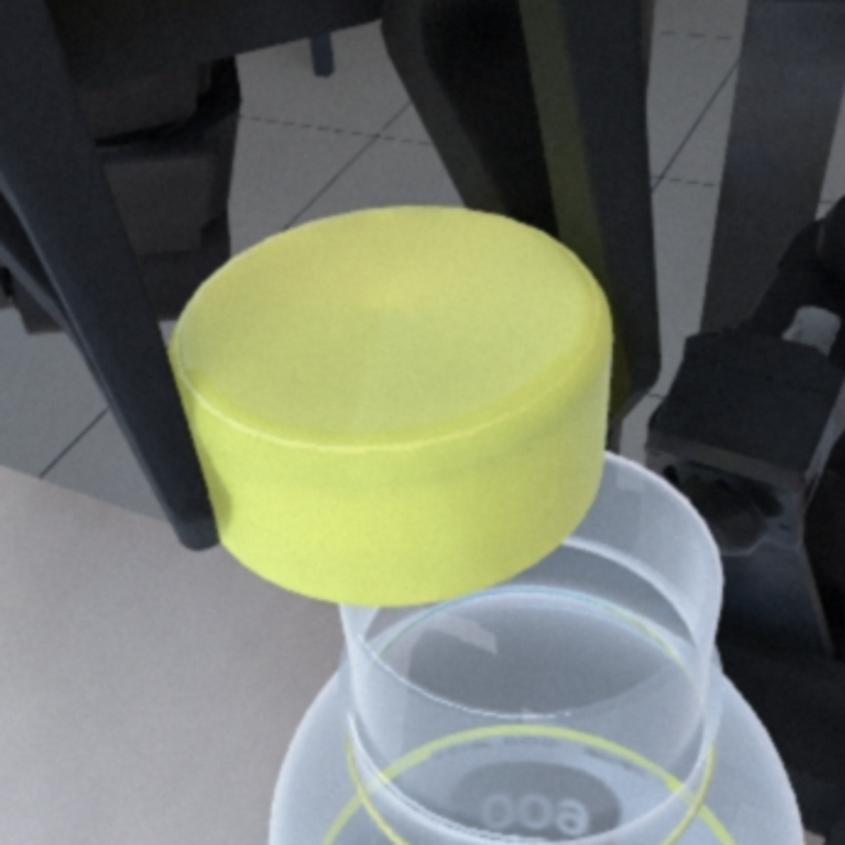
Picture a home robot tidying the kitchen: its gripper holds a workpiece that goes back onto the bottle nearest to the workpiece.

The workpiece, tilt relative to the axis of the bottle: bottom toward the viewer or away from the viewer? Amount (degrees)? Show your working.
Bottom at [398, 459]
10 mm back along its center line: [389, 382]
If it were straight, that would be at [389, 384]
The difference has a component of 2.0 px away from the viewer
At about 6.48 px/mm, that's 2.0 / 6.48 = 0.3 mm
Its top leans asin(0.3 / 10) = 2° that way, so its bottom points toward the viewer
Answer: 2° toward
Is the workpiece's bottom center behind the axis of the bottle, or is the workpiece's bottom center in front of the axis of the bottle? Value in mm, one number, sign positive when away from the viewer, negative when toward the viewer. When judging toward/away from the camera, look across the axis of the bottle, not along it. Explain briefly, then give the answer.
Bottom at [398, 459], bottle at [524, 565]
Gap along the axis ≈ 3.6 mm
Pushed straight on, it lands at [401, 484]
Its miss has a component of 88.5 px away from the viewer
Scale that way ≈ 7.05 px/mm
Offset = 88.5 / 7.05 = 12.6 mm
Answer: 12.6
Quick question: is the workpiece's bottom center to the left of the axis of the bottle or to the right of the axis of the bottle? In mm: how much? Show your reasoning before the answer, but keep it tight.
Bottom at [398, 459], bottle at [524, 565]
Gap along the axis ≈ 3.6 mm
Pushed straight on, it lands at [401, 484]
Its miss has a component of 118.0 px to the left
Scale that way ≈ 9.86 px/mm
Offset = 118.0 / 9.86 = 12.0 mm
Answer: 12.0 mm left
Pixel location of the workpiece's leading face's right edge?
[602, 445]
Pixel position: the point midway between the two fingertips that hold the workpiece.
[419, 471]
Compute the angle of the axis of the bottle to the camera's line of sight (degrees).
42
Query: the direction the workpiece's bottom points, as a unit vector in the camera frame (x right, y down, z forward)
[0.12, 0.69, 0.71]
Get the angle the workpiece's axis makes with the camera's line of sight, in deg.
49
